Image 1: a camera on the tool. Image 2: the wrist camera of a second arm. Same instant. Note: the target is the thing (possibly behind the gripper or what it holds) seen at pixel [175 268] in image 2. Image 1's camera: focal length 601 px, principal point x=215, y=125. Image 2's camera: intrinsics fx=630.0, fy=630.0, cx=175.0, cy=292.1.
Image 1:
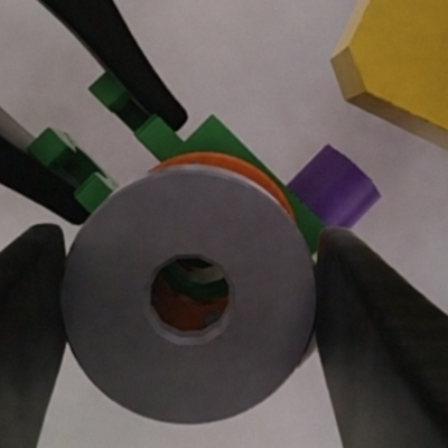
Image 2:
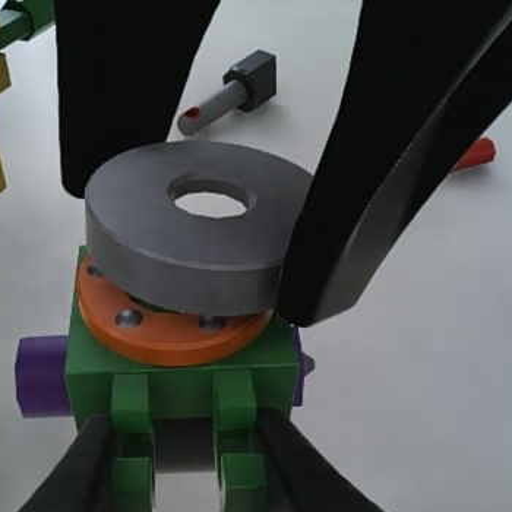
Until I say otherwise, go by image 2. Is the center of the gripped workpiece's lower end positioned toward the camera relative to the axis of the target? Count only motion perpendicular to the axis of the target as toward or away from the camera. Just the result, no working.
no
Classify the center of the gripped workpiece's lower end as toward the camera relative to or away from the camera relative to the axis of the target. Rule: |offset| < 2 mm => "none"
away
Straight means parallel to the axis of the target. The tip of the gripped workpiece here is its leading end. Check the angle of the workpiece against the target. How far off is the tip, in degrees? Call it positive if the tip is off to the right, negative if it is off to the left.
-6°
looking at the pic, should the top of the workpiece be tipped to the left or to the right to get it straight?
left
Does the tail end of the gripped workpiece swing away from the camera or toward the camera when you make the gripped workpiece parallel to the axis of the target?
toward
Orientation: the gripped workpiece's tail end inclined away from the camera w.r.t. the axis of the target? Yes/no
yes
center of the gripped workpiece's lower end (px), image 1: x=190, y=281
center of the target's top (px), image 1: x=205, y=247
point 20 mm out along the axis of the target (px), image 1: x=205, y=260
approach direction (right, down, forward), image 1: [-0.02, 0.09, 1.00]
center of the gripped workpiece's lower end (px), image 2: x=206, y=240
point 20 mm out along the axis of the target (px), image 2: x=171, y=184
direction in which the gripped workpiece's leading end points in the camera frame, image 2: [-0.06, 0.79, 0.61]
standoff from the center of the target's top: 5.0 mm
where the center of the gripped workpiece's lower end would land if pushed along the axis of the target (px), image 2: x=206, y=259
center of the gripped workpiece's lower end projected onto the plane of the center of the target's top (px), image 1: x=191, y=277
